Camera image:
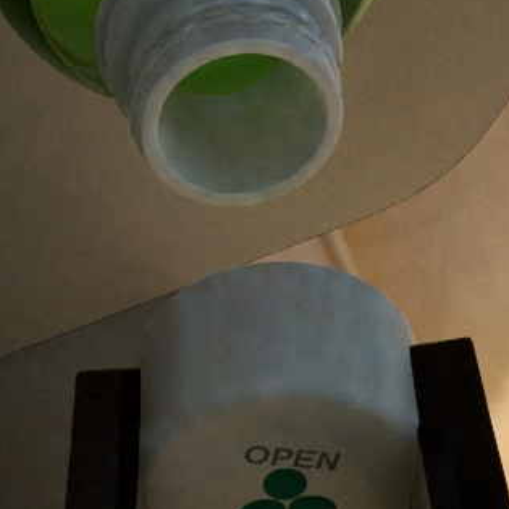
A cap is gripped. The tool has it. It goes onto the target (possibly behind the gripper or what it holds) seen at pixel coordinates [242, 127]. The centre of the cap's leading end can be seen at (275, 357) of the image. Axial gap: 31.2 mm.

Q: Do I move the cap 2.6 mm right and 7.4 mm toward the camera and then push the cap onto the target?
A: Not yet. Swing the cap's rear end 7 deg right, pivoting on its leading end. Then make that move, and push it straight on.
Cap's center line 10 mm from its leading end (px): (280, 430)
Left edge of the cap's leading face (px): (137, 378)
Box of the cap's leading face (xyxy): [134, 255, 414, 446]
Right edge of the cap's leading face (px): (414, 335)
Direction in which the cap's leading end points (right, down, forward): [-0.06, -0.67, 0.74]
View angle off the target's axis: 37 deg
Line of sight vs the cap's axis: 48 deg
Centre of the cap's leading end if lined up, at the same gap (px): (287, 303)
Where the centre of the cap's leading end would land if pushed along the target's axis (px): (233, 178)
